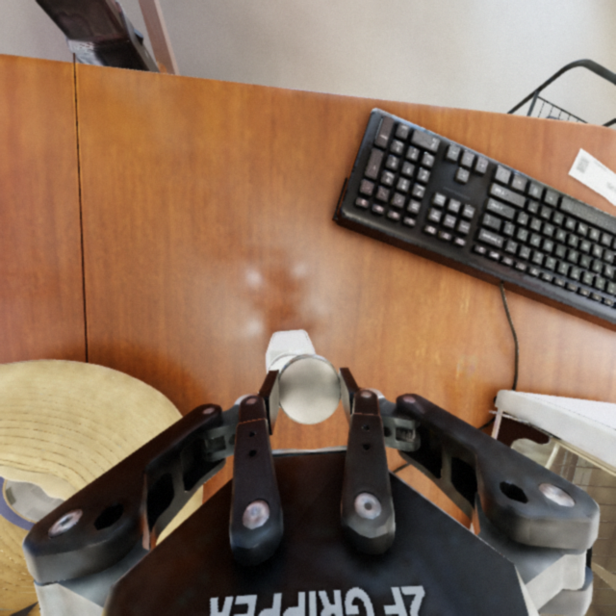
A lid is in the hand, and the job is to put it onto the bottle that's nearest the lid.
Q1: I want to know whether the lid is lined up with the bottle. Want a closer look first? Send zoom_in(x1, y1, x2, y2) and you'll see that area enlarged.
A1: zoom_in(240, 330, 380, 470)
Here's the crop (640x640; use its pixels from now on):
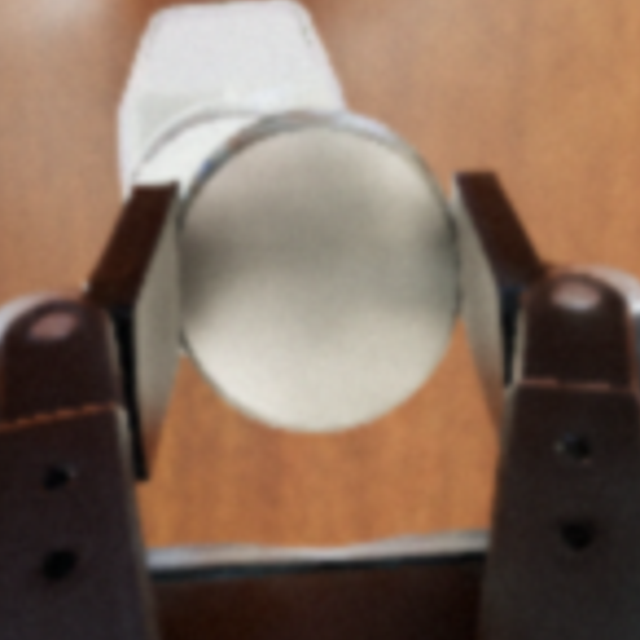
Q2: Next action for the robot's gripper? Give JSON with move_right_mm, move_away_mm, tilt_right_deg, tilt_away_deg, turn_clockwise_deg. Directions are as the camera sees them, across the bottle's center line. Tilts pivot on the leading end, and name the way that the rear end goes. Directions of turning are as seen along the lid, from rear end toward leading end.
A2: {"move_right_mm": -11.4, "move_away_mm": -0.1, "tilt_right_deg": 4, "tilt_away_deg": 13, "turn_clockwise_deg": 0}
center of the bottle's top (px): [240, 248]
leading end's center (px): [314, 255]
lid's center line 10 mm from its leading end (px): [315, 271]
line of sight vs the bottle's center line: 24°
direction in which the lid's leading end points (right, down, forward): [0.00, 0.13, 0.99]
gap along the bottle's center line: 6.8 mm
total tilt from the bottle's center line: 13°
